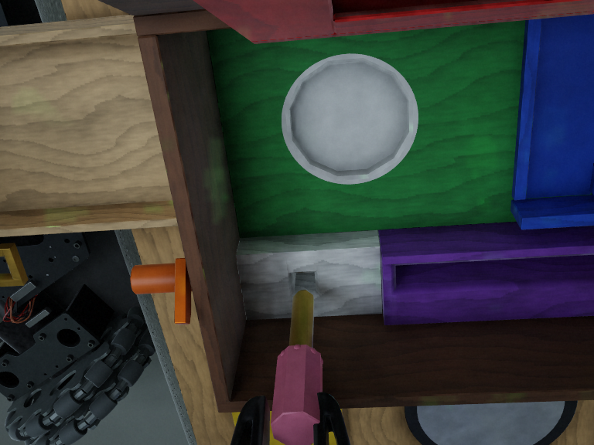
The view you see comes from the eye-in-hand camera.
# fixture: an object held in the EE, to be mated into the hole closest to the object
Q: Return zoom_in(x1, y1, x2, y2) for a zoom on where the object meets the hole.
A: zoom_in(260, 240, 380, 360)
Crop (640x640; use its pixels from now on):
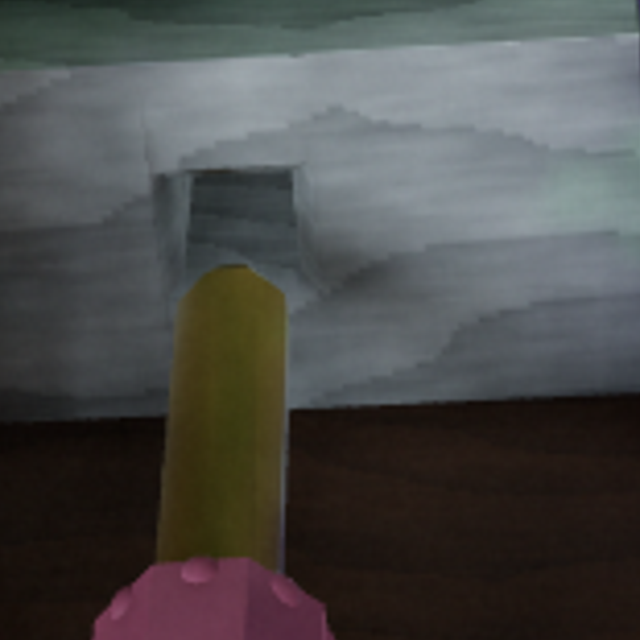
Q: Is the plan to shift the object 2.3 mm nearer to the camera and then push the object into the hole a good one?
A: No. That move goes the wrong way. Shift the object 2.3 mm further from the camera. Then push it straight in.
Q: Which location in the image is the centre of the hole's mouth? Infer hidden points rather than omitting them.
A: (236, 234)
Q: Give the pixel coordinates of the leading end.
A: (235, 284)
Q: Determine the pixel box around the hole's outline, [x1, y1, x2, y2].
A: [158, 171, 312, 296]
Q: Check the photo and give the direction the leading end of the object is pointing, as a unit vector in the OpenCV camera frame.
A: [0.04, -0.49, 0.87]
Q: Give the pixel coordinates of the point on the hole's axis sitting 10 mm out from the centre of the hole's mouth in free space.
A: (229, 336)
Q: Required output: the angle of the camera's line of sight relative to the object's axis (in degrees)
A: 36
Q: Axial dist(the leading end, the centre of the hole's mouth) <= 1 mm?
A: no
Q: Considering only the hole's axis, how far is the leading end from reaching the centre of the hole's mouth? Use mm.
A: 8.3 mm
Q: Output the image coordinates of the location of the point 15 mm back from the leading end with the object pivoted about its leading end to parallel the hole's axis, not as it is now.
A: (223, 453)
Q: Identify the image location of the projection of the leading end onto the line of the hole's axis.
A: (230, 318)
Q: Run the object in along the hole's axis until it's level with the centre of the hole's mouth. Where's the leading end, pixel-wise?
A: (240, 202)
